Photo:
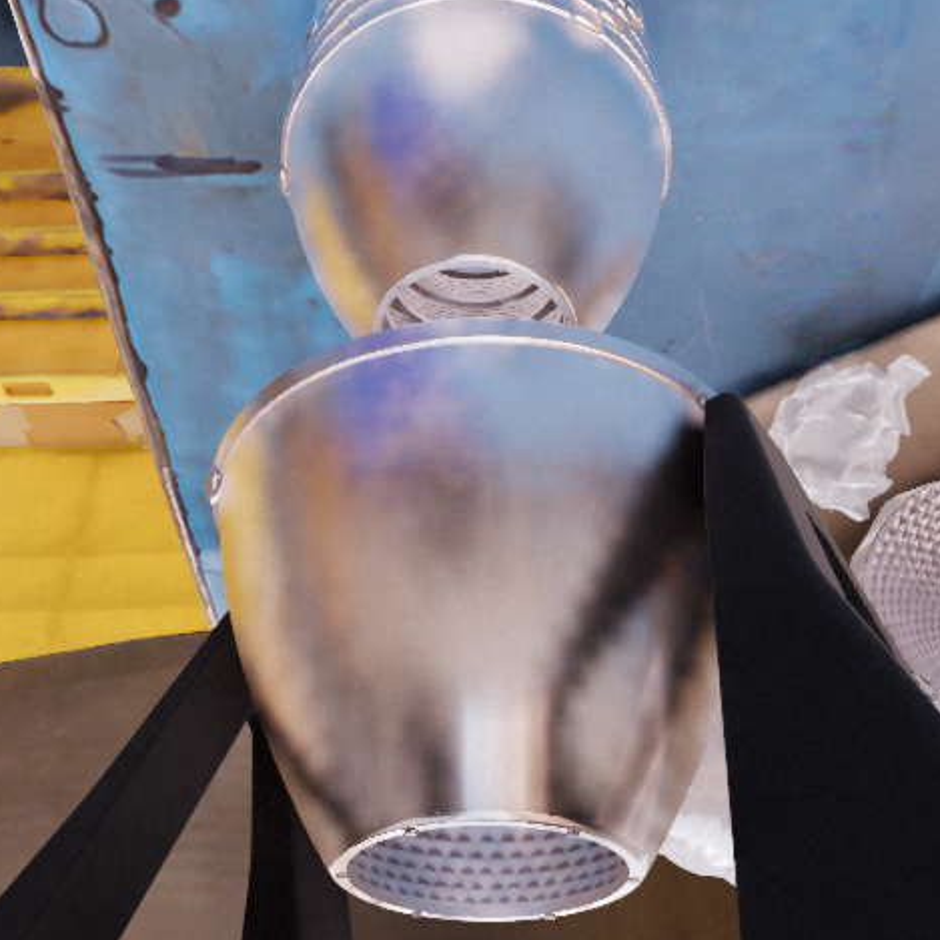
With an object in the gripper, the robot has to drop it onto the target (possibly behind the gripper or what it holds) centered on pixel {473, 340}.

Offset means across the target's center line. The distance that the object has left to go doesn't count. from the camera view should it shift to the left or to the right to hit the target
to the left
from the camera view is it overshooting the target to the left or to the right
to the right
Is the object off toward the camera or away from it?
away
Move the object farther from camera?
No
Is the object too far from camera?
Yes
